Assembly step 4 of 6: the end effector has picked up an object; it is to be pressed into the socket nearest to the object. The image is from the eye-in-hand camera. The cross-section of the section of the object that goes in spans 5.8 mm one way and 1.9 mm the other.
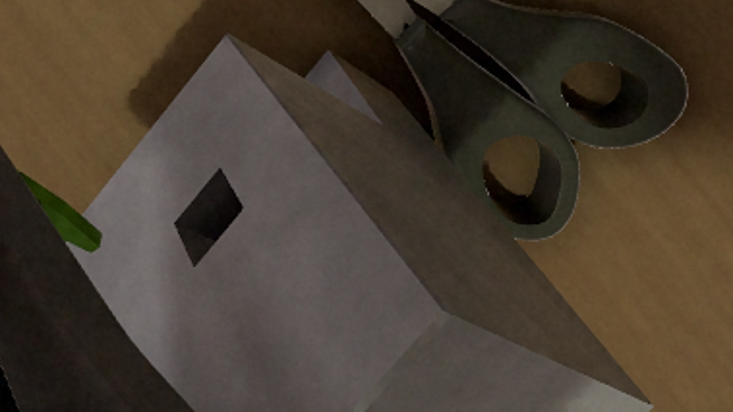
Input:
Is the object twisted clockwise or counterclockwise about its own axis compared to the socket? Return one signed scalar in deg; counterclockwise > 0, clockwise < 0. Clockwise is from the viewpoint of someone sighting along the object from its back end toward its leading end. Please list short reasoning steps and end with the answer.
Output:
Across its leading end, its midline runs from (95, 250) to (98, 236)
Matched to the socket, that would run from (97, 248) to (96, 238)
So it's rolled about 24° clockwise
Answer: -24

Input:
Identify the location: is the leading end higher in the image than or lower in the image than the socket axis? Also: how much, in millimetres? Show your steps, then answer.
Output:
Leading end at (97, 243), socket at (207, 216)
Gap along the axis ≈ 17.2 mm
Pushed straight in, it lands at (189, 279)
Its miss has a component of 66.1 px down in the image
Scale that way ≈ 7.76 px/mm
Offset = 66.1 / 7.76 = 8.5 mm
Answer: 8.5 mm lower

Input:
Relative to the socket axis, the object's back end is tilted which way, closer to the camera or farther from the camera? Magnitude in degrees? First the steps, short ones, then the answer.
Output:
If it were straight, the object would be seen about 53° from end-on
It's seen about 67° from end-on
Its back end leans 67 - 53 = 14° farther from the camera, so its leading end points closer to the camera
Answer: 14° farther

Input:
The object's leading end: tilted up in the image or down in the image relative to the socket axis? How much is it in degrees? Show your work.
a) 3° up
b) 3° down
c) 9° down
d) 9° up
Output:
Leading end at (97, 243)
10 mm back along its center line: (34, 204)
If it were straight, that would be at (36, 219)
The difference has a component of 13.0 px up in the image
At about 8.73 px/mm, that's 13.0 / 8.73 = 1.5 mm
Its back end leans asin(1.5 / 10) = 9° that way, so its leading end points down in the image
Answer: c

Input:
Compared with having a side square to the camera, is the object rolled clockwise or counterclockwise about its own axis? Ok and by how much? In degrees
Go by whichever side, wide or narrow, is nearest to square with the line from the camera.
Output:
34° counterclockwise
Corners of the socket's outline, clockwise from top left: (220, 166), (244, 208), (193, 268), (173, 223)
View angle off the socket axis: 46°
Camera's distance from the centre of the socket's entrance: 11.3 cm
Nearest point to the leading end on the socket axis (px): (119, 176)
